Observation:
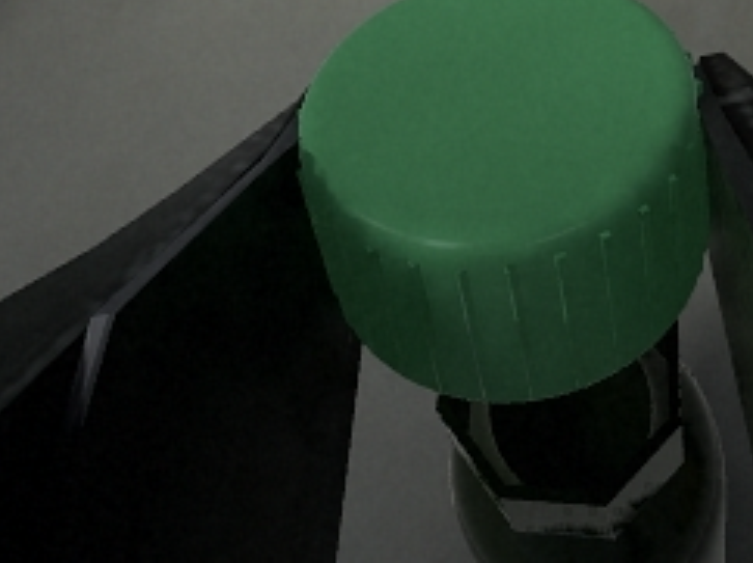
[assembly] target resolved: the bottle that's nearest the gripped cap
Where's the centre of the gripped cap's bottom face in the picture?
[517, 222]
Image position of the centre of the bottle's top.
[559, 361]
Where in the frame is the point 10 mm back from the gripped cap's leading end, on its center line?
[504, 146]
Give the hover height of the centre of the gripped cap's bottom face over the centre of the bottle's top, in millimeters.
36.9
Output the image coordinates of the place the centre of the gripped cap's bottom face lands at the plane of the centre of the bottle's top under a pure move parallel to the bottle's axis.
[555, 360]
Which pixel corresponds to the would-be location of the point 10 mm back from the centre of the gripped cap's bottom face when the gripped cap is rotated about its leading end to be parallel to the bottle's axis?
[503, 171]
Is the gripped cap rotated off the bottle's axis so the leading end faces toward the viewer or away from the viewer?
toward
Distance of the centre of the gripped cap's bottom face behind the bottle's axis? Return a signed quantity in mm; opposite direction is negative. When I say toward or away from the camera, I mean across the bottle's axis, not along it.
+0.2
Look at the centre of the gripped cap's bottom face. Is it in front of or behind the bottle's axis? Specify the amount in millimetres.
0.2 mm behind
